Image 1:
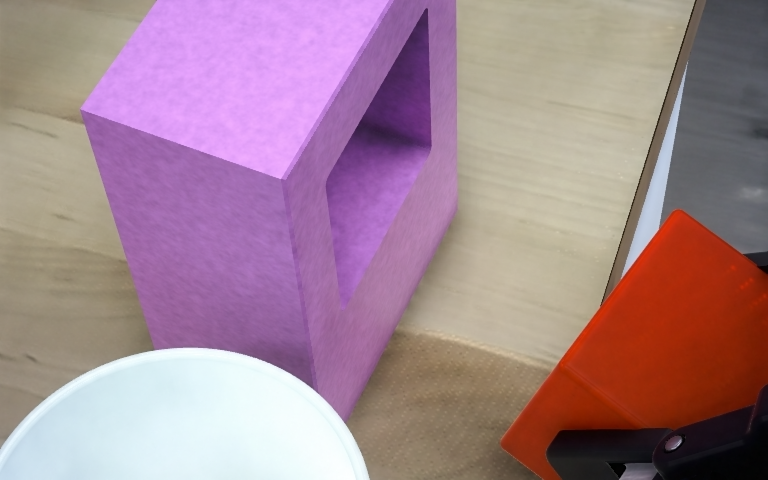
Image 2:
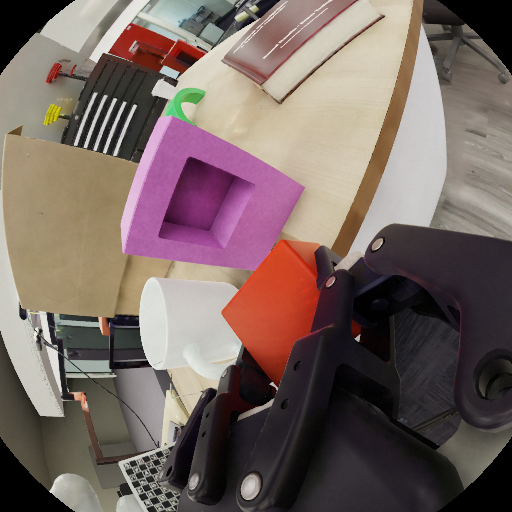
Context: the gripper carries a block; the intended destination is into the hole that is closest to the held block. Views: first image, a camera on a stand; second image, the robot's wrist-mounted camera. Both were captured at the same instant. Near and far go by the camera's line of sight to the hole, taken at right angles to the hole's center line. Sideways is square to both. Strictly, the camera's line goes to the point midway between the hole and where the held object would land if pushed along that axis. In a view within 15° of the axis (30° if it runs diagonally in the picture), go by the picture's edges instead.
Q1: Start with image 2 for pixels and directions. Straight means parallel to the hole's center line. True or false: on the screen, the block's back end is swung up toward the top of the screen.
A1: False

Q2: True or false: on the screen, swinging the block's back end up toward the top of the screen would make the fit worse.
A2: False

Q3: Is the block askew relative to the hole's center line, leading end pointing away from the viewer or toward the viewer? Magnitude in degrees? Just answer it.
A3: 18° toward

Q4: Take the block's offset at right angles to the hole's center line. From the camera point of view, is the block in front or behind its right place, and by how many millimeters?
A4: Behind, 25.1 mm

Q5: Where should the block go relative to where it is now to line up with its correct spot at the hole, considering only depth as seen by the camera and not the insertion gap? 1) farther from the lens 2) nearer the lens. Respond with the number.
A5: 2
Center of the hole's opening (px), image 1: (383, 163)
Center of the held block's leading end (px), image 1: (582, 328)
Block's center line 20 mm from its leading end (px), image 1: (652, 379)
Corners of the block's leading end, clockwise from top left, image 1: (675, 202), (605, 300), (495, 446), (555, 361)
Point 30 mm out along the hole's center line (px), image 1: (502, 203)
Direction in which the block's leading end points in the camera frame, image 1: [-0.80, -0.59, 0.14]
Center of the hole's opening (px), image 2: (208, 208)
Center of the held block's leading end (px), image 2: (272, 273)
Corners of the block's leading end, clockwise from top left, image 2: (279, 236), (317, 241), (268, 295), (218, 311)
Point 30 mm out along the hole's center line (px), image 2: (228, 228)
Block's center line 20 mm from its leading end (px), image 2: (296, 300)
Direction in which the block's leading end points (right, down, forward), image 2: [-0.60, -0.70, 0.39]
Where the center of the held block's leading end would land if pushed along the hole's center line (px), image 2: (228, 229)
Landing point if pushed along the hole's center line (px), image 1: (369, 252)

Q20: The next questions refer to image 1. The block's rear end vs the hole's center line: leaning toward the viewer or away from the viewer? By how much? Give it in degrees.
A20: 7° away

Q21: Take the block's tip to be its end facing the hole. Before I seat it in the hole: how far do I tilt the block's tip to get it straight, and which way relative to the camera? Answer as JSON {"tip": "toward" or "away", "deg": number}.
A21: {"tip": "away", "deg": 7}
